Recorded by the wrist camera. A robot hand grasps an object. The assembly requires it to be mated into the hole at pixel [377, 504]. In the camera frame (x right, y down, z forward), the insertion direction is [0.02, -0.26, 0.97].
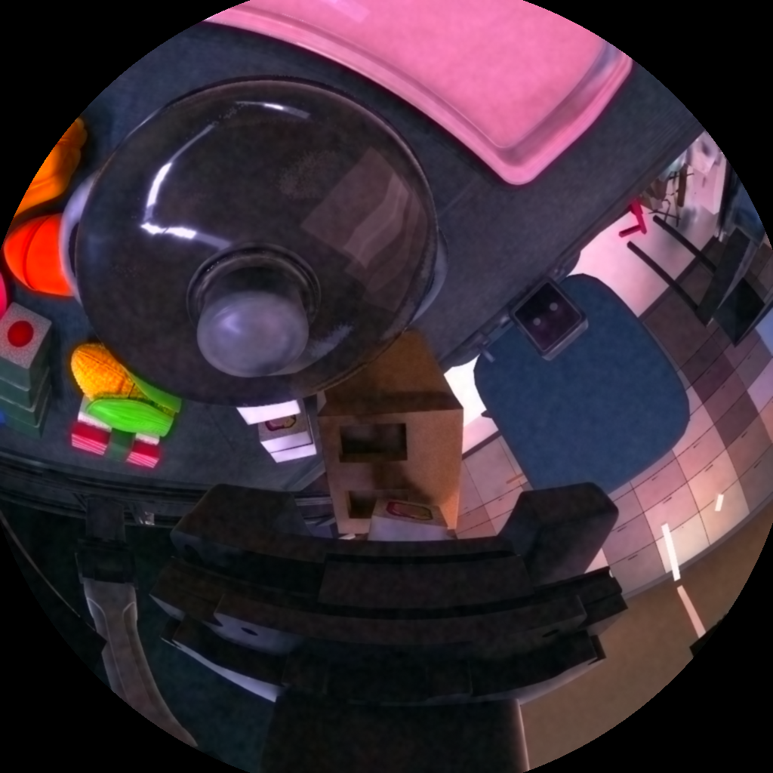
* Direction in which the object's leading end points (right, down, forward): [0.05, 0.14, 0.99]
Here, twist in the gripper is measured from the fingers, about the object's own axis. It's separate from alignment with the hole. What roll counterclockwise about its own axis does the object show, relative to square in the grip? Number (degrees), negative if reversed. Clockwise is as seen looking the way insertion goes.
-10
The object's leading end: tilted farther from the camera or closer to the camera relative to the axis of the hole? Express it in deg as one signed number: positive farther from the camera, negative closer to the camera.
23
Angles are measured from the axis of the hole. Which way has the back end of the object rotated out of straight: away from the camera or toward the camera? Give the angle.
Toward the camera, 23°
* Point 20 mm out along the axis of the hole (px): (375, 526)
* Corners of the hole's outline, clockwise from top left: (344, 490), (408, 488), (409, 517), (349, 518)
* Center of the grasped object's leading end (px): (405, 517)
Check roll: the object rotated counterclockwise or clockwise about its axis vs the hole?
Clockwise
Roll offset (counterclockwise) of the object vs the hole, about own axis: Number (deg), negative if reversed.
-13
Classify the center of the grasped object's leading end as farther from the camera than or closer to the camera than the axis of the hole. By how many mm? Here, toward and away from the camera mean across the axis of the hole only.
Farther, 3 mm
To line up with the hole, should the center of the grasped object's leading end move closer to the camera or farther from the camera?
Closer
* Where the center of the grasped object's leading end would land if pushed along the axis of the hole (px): (404, 508)
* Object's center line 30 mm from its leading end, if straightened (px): (407, 554)
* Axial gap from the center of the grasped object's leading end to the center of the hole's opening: 9 mm
